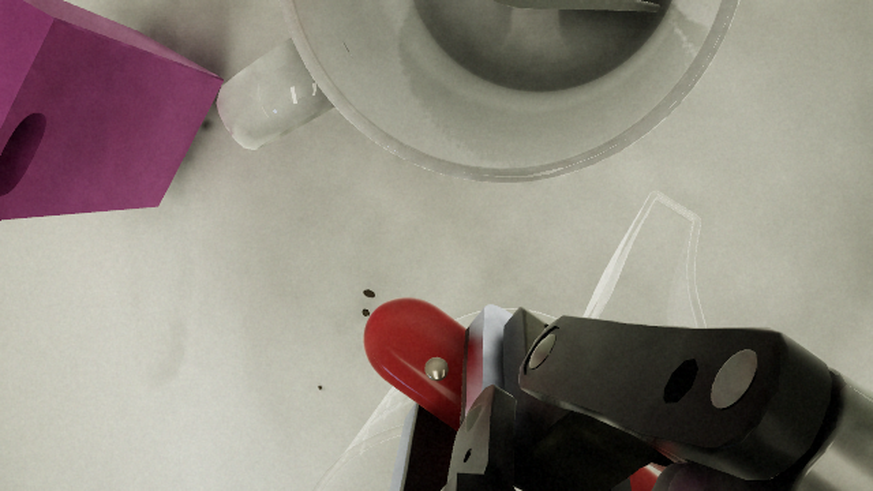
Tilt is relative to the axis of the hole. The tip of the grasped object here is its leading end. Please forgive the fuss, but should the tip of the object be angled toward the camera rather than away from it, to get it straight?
Yes

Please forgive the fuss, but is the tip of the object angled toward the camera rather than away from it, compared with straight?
No

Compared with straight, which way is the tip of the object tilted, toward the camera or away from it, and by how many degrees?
Away from the camera, 2°

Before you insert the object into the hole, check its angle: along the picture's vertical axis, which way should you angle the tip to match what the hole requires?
Down

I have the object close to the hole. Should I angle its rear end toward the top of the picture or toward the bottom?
Top

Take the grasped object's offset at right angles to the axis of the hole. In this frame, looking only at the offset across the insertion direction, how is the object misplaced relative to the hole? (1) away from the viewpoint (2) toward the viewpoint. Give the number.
1

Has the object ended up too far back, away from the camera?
Yes

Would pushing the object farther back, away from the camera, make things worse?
Yes

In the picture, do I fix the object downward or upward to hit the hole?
Fix it downward in the picture.
